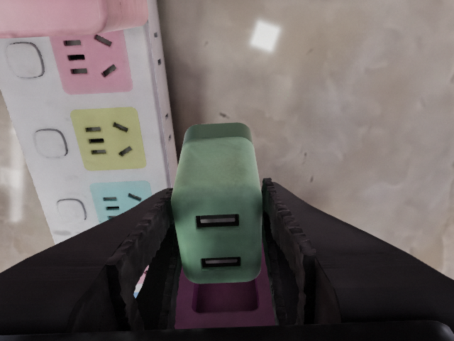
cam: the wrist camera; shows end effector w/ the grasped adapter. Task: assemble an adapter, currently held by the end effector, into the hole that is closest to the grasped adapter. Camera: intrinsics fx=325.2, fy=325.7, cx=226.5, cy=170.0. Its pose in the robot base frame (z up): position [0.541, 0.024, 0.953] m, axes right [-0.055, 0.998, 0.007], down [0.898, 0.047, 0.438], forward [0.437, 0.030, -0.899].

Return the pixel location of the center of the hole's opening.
[225, 270]
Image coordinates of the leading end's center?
[223, 239]
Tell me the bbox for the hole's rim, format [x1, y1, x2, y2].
[190, 238, 260, 313]
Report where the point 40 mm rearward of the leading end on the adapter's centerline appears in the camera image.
[216, 153]
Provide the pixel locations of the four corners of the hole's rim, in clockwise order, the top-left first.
[199, 240], [251, 238], [260, 310], [190, 313]
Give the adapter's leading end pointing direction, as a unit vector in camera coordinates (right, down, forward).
[0.05, 0.84, 0.54]
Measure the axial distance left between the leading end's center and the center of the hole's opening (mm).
26.3 mm
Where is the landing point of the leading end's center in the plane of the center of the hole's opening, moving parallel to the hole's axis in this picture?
[226, 287]
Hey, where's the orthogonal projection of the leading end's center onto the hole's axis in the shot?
[222, 224]
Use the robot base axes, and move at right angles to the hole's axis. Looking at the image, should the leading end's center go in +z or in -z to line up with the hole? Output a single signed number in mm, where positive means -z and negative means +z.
10.3
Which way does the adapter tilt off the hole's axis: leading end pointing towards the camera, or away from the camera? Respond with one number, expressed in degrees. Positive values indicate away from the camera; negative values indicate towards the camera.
7
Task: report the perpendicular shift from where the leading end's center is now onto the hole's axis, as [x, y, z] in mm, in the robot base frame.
[0.1, -0.5, -10.3]
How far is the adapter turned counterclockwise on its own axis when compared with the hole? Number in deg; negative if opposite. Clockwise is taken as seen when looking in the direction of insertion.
0
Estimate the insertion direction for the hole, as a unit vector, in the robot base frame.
[0.99, 0.11, 0.00]
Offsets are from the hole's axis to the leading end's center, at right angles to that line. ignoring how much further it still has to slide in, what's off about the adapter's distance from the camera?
it's too close
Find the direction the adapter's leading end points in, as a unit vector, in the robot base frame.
[0.99, 0.10, -0.12]
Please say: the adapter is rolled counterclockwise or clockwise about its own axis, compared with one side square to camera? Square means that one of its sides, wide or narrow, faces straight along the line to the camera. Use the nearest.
clockwise
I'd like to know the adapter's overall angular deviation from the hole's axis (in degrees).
7 degrees
